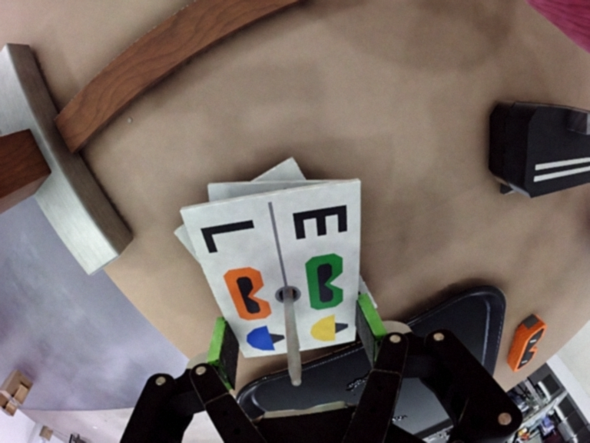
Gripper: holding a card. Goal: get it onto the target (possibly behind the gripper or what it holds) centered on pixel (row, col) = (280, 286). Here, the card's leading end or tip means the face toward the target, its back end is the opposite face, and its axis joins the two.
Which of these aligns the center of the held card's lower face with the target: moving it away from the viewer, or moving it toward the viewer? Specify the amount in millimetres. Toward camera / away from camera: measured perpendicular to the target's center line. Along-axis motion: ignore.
away, 2.9 mm
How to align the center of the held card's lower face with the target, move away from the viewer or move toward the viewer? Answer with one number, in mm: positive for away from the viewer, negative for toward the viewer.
+2.9
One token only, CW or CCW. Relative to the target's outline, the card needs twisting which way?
CW
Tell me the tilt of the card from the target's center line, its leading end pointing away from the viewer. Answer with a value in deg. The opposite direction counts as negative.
-7
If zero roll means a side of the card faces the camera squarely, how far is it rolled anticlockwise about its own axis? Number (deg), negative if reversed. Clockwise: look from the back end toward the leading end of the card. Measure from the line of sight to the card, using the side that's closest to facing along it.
+3
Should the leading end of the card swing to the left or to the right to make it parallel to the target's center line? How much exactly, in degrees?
right, 1 deg
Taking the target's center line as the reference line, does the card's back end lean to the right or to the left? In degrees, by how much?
right, 1 deg
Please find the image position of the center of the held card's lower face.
[287, 290]
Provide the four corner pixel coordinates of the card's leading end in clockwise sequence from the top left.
[181, 206], [358, 177], [353, 336], [244, 353]
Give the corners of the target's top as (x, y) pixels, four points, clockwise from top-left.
[206, 184], [361, 180], [341, 341], [233, 346]
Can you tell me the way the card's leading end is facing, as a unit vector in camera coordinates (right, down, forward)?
[-0.11, -0.52, 0.85]
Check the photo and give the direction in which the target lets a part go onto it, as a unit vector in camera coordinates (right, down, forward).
[-0.08, -0.42, 0.91]
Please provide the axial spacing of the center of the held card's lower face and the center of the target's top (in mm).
12.2 mm
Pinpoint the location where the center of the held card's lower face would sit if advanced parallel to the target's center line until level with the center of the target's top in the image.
[286, 276]
